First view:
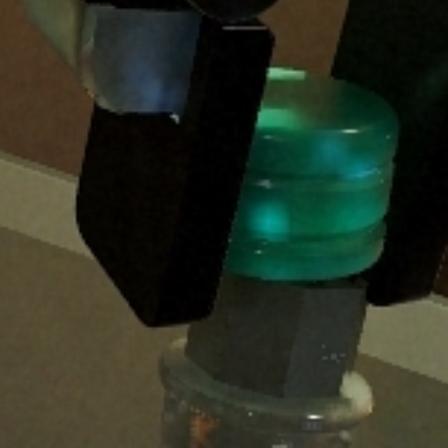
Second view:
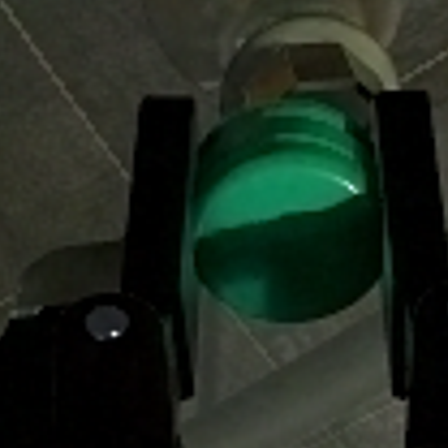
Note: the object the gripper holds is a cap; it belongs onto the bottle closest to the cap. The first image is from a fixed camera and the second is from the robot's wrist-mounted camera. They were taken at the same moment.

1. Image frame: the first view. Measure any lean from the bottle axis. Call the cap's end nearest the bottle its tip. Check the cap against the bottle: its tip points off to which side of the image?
Right

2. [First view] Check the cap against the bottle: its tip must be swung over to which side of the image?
Left

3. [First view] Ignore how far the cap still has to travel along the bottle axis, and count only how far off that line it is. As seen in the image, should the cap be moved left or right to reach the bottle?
Right

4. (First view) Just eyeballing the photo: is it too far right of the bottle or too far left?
It's too far left.

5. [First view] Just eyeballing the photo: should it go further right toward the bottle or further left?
It should go further right.

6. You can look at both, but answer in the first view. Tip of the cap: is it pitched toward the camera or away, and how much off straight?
Away, 5°

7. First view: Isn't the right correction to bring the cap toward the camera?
No

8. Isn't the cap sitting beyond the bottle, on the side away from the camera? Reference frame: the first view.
No
